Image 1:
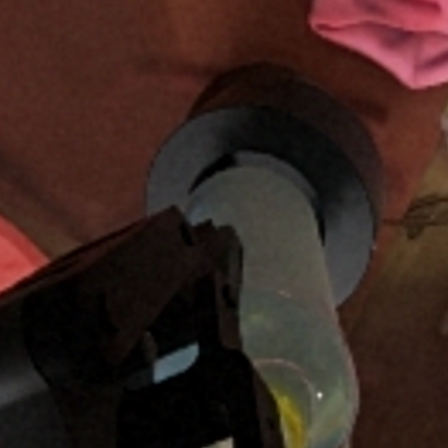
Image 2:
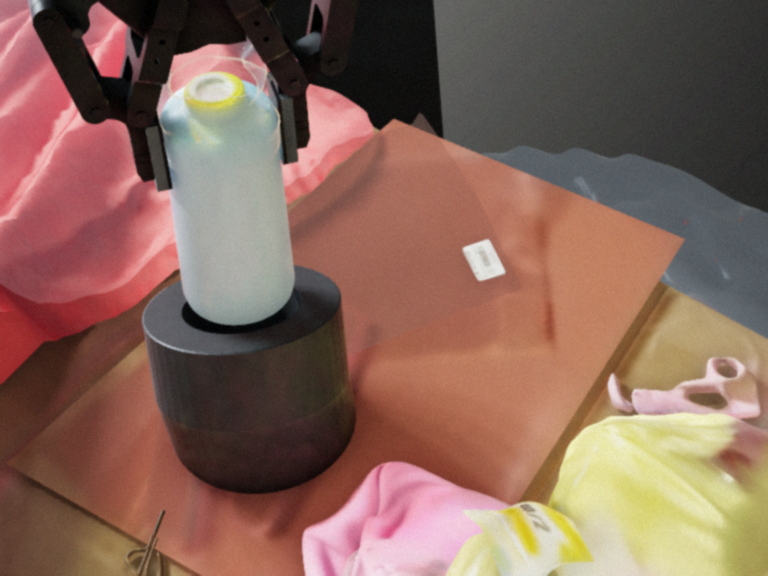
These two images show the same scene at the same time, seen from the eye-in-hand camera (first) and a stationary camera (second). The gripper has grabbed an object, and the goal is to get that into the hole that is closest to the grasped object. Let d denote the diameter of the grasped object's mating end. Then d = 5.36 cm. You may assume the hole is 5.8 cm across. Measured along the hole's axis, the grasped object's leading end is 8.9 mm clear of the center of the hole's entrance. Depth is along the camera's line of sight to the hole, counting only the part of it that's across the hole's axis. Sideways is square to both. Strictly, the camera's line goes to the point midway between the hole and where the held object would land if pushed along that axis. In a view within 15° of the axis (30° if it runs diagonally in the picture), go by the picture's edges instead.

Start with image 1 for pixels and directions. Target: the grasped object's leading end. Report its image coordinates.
(247, 230)
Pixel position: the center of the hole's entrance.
(253, 220)
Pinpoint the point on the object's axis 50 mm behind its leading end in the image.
(246, 290)
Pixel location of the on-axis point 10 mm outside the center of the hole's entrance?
(246, 232)
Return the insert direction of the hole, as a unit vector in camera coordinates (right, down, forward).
[0.29, -0.22, 0.93]
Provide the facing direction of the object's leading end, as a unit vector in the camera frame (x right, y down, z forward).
[-0.01, -0.13, 0.99]
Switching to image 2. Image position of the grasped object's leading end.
(239, 288)
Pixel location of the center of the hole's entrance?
(241, 305)
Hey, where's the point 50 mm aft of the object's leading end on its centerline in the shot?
(229, 210)
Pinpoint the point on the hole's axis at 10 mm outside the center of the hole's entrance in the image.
(239, 286)
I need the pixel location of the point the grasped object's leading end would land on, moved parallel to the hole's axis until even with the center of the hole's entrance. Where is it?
(241, 305)
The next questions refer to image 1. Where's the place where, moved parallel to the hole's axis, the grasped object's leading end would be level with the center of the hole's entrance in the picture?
(253, 220)
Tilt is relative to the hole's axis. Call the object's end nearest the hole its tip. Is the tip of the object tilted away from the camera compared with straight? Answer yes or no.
yes
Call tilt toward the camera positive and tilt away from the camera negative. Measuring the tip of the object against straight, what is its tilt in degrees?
-14°
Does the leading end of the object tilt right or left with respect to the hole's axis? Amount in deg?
left, 12°
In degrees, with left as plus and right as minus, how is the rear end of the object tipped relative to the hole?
-12°
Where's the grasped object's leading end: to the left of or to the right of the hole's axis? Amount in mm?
left, 0.1 mm
